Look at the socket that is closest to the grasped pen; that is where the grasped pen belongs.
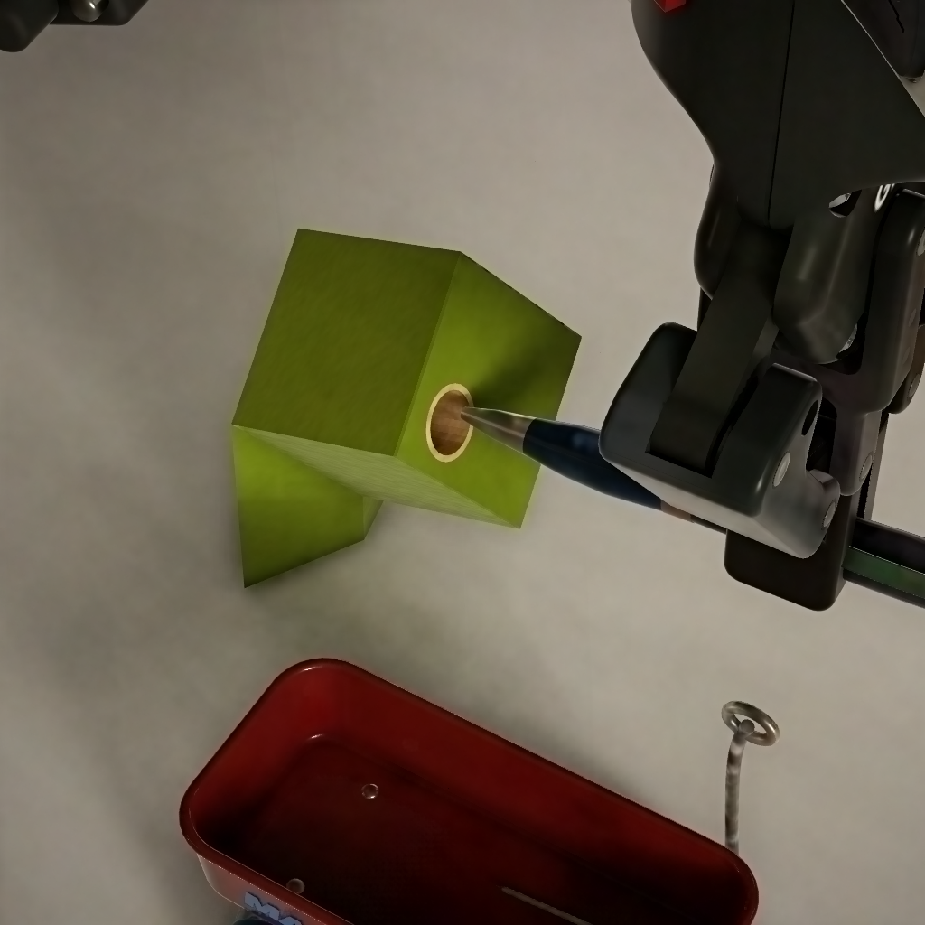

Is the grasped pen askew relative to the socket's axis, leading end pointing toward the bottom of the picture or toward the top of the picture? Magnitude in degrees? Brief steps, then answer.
Leading end at (463, 412)
50 mm back along its center line: (697, 494)
If it were straight, that would be at (681, 452)
The difference has a component of 38.3 px toward the bottom of the picture
At about 5.43 px/mm, that's 38.3 / 5.43 = 7.1 mm
Its tail end leans asin(7.1 / 50) = 8° that way, so its leading end points toward the top of the picture
Final answer: 8° up

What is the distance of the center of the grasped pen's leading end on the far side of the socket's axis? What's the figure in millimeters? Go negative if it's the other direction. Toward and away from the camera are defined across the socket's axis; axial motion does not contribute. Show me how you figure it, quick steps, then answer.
Leading end at (463, 412), socket at (450, 422)
Gap along the axis ≈ 1.8 mm
Pushed straight in, it lands at (455, 411)
Its miss has a component of 3.1 px further from the camera
Scale that way ≈ 3.06 px/mm
Offset = 3.1 / 3.06 = 1.0 mm
Final answer: +1.0

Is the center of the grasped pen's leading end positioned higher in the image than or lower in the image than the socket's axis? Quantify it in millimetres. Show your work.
Leading end at (463, 412), socket at (450, 422)
Gap along the axis ≈ 1.8 mm
Pushed straight in, it lands at (455, 411)
Its miss has a component of 12.1 px toward the top of the picture
Scale that way ≈ 5.19 px/mm
Offset = 12.1 / 5.19 = 2.3 mm
Final answer: 2.3 mm higher

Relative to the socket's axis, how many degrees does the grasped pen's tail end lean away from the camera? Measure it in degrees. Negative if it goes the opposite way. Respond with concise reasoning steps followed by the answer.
If it were straight, the grasped pen would be seen about 54° from end-on
It's seen about 67° from end-on
Its tail end leans 67 - 54 = 13° further from the camera, so its leading end points nearer to the camera
Final answer: +13
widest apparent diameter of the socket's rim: 66 px
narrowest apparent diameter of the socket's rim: 39 px
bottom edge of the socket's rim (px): (444, 455)
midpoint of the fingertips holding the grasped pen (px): (793, 558)
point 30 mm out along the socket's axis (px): (578, 446)
